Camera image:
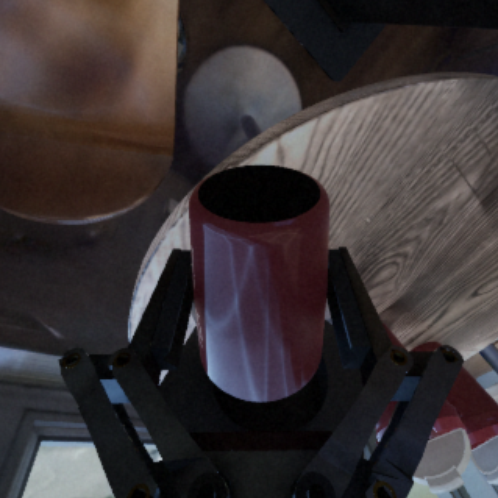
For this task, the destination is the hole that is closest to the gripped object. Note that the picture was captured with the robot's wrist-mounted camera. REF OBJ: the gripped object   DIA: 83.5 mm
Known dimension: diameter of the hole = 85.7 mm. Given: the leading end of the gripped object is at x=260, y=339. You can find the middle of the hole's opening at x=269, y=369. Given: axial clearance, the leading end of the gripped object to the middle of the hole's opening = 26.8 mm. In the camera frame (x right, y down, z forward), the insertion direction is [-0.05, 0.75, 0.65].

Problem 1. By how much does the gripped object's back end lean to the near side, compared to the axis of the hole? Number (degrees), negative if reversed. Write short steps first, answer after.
Leading end at x=260, y=339
50 mm back along its center line: x=259, y=290
If it were straight, that would be at x=264, y=289
The difference has a component of 0.9 px to the near side
At about 1.27 px/mm, that's 0.9 / 1.27 = 0.7 mm
Its back end leans asin(0.7 / 50) = 1° that way, so its leading end points to the far side
Answer: 1
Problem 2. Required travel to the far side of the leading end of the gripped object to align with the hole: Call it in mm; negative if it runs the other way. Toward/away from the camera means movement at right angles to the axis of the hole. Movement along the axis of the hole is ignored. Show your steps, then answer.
Leading end at x=260, y=339, hole at x=269, y=369
Gap along the axis ≈ 26.8 mm
Pushed straight in, it lands at x=259, y=360
Its miss has a component of 8.3 px to the far side
Scale that way ≈ 1.24 px/mm
Offset = 8.3 / 1.24 = 6.7 mm
Answer: -6.7
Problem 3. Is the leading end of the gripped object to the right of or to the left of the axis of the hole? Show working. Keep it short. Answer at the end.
Leading end at x=260, y=339, hole at x=269, y=369
Gap along the axis ≈ 26.8 mm
Pushed straight in, it lands at x=259, y=360
Its miss has a component of 11.4 px left
Scale that way ≈ 1.34 px/mm
Offset = 11.4 / 1.34 = 8.5 mm
Answer: left
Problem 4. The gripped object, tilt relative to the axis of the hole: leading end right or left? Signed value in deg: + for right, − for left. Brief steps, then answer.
Leading end at x=260, y=339
50 mm back along its center line: x=259, y=290
If it were straight, that would be at x=264, y=289
The difference has a component of 4.9 px left
At about 1.74 px/mm, that's 4.9 / 1.74 = 2.8 mm
Its back end leans asin(2.8 / 50) = 3° that way, so its leading end points right
Answer: 3
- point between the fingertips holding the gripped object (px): x=259, y=248
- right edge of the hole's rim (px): x=328, y=377
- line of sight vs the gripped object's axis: 33°
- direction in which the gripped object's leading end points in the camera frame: [0.01, 0.75, 0.66]
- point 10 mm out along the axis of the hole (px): x=270, y=362
